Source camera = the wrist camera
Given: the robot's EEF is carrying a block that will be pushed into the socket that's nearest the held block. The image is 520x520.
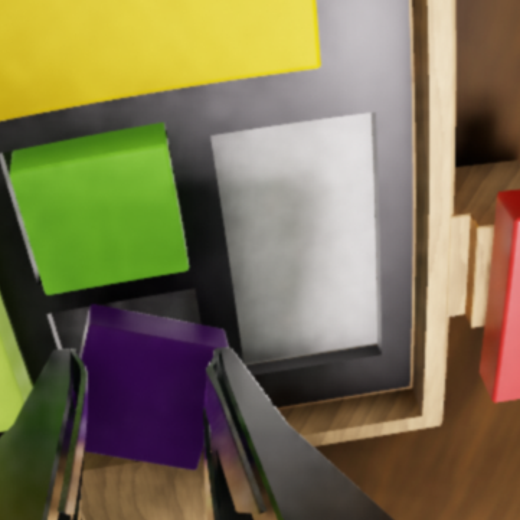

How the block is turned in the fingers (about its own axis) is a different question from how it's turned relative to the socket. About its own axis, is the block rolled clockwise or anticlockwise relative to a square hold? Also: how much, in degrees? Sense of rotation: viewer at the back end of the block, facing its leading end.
clockwise, 10 degrees
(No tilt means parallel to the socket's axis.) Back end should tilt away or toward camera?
away
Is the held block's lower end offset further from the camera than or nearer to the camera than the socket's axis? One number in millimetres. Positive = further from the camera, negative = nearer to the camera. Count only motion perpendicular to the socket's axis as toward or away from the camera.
0
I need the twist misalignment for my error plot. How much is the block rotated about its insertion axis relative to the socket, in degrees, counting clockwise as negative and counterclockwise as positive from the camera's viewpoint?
-23°
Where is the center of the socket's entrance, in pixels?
(134, 356)
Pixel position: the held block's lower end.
(143, 375)
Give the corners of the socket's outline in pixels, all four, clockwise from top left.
(46, 313), (195, 287), (214, 396), (79, 418)
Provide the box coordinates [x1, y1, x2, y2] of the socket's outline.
[46, 287, 214, 418]
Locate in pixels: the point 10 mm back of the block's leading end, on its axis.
(145, 399)
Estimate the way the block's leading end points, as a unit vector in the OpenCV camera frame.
[-0.04, -0.51, 0.86]
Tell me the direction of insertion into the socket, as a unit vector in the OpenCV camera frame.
[-0.07, -0.72, 0.69]
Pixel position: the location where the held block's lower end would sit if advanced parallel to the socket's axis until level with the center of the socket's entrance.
(142, 357)
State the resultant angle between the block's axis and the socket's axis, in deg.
15 degrees
